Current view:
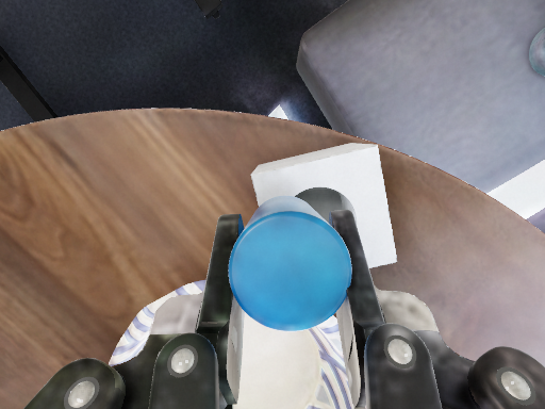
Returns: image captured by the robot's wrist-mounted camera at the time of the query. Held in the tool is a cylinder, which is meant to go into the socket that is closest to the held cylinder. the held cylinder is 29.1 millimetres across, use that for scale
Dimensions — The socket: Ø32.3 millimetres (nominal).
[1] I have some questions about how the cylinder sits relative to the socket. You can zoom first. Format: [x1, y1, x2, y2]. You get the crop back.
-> [210, 110, 450, 350]
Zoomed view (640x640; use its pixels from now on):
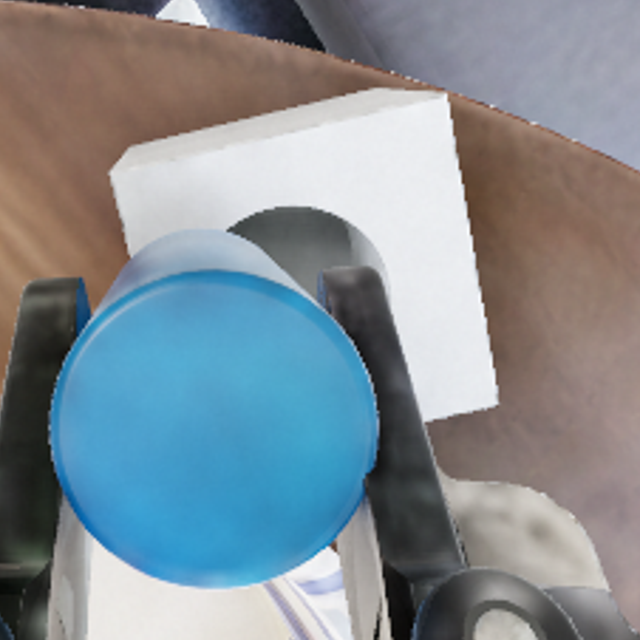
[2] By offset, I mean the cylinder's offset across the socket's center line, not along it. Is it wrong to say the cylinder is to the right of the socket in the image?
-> Yes
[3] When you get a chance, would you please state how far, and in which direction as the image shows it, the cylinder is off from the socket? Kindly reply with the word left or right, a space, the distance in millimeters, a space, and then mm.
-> left 14.7 mm
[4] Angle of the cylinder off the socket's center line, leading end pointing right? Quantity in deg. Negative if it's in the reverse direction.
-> -2
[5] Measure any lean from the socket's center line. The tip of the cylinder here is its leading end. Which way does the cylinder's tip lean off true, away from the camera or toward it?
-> Away
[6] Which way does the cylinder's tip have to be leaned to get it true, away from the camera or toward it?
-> Toward
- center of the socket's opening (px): x=291, y=303
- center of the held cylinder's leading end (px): x=200, y=318
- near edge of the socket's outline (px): x=268, y=207
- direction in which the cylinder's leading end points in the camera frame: [0.02, -0.09, 1.00]
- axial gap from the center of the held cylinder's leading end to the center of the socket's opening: 0.0050 m
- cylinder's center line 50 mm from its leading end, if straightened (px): x=206, y=458
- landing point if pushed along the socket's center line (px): x=199, y=310
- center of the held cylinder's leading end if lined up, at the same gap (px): x=294, y=311
